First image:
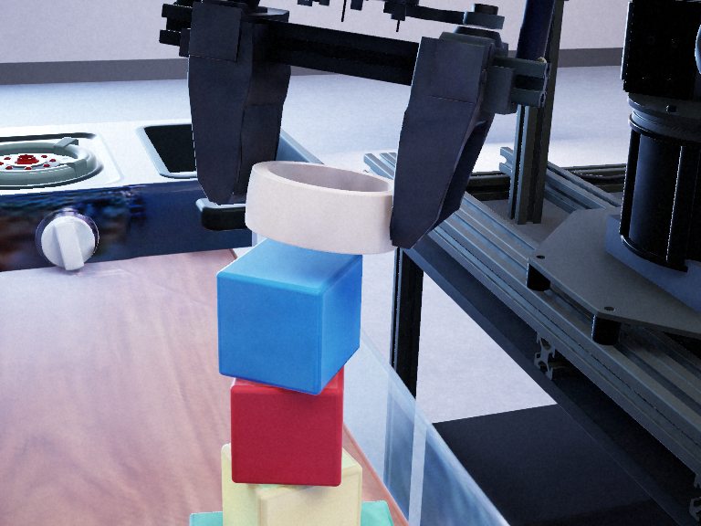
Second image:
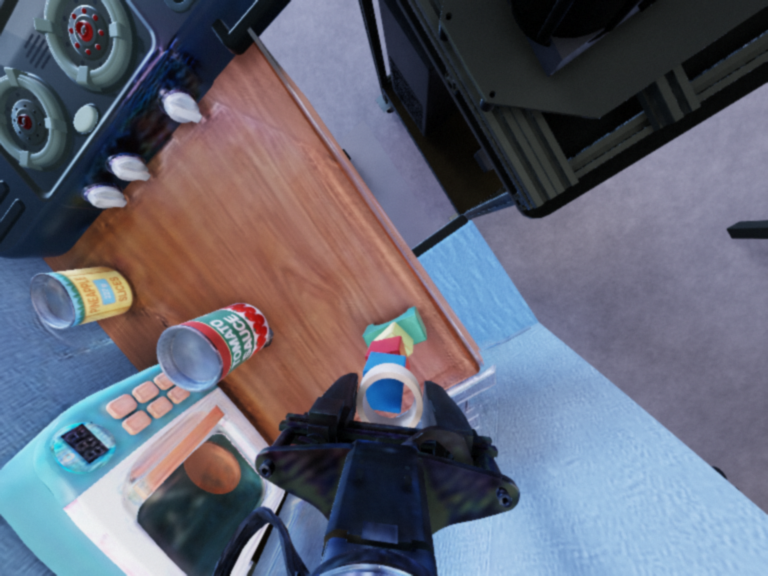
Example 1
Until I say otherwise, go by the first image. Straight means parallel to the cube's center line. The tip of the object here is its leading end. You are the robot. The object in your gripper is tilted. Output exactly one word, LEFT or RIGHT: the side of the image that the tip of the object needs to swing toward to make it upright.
RIGHT
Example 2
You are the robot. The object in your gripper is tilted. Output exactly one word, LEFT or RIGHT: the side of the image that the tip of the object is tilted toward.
LEFT
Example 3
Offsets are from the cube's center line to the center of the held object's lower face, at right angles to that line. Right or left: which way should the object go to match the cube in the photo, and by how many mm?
Left, 8 mm
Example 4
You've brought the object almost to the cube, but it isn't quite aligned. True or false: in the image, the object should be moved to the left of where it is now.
True
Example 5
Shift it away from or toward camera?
Toward
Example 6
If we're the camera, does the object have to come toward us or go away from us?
toward us
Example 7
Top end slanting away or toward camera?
away
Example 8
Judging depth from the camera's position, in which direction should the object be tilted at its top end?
Toward the camera's position
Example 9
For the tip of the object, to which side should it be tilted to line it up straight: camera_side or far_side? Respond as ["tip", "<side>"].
["tip", "far_side"]
